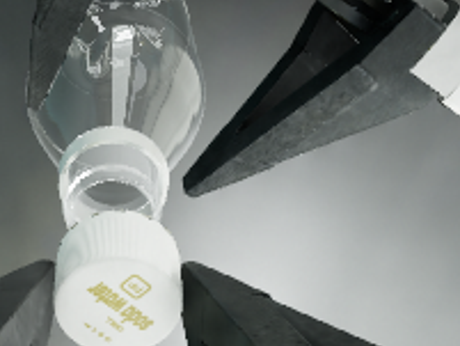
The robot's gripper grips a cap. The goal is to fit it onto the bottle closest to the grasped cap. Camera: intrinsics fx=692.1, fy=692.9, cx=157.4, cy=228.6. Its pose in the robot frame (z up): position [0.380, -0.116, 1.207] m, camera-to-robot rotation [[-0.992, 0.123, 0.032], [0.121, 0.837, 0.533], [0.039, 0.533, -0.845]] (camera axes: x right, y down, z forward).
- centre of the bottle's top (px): [112, 217]
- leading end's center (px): [118, 261]
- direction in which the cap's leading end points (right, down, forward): [-0.05, -0.55, 0.83]
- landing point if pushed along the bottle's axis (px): [118, 231]
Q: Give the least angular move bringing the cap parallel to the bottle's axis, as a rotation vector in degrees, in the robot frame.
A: [1, 0, 0]
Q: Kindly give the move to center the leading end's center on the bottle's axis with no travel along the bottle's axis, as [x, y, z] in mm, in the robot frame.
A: [1.1, -4.5, 0.0]
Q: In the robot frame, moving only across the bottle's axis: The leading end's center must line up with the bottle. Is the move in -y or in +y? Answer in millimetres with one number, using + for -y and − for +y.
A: 4
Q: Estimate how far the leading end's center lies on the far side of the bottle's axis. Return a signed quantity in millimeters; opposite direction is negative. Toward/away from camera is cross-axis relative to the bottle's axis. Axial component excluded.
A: 4
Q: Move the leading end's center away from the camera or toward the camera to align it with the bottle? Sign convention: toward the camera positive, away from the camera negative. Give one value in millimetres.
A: 4
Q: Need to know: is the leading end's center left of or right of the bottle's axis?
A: right
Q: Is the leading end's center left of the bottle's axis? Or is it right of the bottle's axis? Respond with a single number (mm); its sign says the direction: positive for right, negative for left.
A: 2
